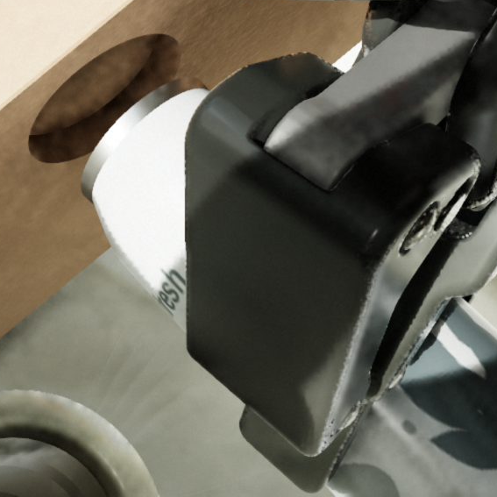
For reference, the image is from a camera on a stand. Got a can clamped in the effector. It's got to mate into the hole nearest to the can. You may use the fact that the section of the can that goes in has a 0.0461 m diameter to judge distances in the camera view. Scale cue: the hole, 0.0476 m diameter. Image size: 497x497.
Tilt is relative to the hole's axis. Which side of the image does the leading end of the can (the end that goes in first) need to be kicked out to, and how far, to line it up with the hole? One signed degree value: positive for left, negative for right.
-6°

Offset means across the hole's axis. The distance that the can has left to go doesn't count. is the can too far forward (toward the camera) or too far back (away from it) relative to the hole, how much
too far back, 3 mm

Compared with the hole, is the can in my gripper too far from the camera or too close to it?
It's too far from the camera.

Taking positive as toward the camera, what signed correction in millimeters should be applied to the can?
+3 mm

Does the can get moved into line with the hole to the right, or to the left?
left

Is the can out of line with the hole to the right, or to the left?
right

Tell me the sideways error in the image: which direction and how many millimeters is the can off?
Right, 1 mm

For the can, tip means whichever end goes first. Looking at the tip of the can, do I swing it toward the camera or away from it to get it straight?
Toward

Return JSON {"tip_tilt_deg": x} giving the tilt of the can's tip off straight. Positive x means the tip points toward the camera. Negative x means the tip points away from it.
{"tip_tilt_deg": -2}

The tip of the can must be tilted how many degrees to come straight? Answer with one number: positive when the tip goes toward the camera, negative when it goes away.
+2°
